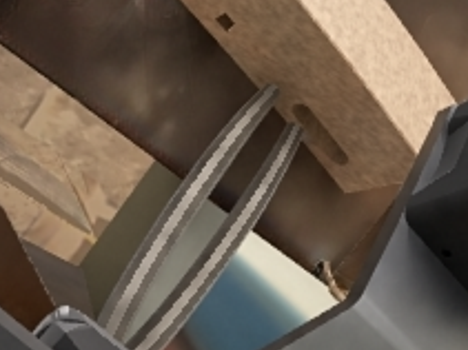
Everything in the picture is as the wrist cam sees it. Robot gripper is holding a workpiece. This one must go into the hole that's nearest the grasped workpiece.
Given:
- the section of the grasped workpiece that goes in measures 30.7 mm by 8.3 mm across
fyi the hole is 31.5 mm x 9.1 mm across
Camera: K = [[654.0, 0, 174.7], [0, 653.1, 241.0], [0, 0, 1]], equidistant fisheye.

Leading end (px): (284, 109)
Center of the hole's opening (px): (320, 134)
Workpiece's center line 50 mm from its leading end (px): (217, 206)
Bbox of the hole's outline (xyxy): [291, 103, 348, 165]
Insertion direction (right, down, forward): [0.55, -0.74, 0.39]
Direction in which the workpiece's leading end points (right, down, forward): [0.52, -0.74, 0.43]
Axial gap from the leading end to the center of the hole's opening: 3 mm
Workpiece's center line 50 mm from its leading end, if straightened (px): (212, 206)
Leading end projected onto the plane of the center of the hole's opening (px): (287, 105)
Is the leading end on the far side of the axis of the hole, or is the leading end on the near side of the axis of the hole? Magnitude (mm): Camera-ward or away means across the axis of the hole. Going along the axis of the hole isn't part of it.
Near side, 3 mm
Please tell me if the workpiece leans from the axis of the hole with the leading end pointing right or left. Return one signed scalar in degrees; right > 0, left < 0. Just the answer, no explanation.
-1
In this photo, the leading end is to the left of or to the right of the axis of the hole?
Left
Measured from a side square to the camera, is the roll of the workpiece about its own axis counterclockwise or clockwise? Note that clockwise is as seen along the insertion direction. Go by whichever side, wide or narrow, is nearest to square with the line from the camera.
Clockwise
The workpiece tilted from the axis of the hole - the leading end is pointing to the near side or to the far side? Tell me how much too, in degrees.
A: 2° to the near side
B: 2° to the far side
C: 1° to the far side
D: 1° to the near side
B
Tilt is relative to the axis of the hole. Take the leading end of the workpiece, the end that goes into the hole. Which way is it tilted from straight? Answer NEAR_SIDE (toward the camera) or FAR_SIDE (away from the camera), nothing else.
FAR_SIDE
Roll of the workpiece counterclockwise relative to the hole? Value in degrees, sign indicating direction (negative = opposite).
-12
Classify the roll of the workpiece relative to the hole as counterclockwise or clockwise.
Clockwise
